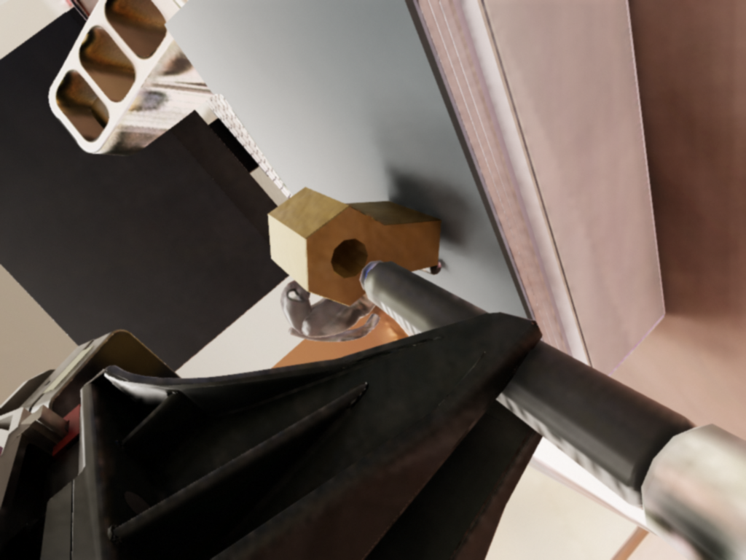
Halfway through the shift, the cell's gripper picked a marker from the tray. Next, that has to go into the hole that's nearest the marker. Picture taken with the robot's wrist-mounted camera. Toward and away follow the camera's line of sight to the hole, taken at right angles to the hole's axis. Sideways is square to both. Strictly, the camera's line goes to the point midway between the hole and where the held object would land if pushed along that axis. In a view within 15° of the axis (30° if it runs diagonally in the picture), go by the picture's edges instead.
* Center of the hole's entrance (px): (349, 258)
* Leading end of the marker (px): (374, 276)
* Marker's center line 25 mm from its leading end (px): (407, 297)
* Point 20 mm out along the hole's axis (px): (375, 274)
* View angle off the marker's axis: 28.7 deg
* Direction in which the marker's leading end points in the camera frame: [-0.40, -0.27, 0.88]
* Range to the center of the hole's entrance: 17.7 cm
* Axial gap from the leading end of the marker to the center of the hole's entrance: 24.0 mm
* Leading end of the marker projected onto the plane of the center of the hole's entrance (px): (343, 256)
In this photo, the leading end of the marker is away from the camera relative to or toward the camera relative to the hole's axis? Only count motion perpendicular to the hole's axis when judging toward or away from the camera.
Toward
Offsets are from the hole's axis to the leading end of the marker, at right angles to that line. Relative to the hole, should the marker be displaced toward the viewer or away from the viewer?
Away from the viewer
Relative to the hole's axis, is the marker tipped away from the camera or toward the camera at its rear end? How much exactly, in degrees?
Toward, 8.5 deg
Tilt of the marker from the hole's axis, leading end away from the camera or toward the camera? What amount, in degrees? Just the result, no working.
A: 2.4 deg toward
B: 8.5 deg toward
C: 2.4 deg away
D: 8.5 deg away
D
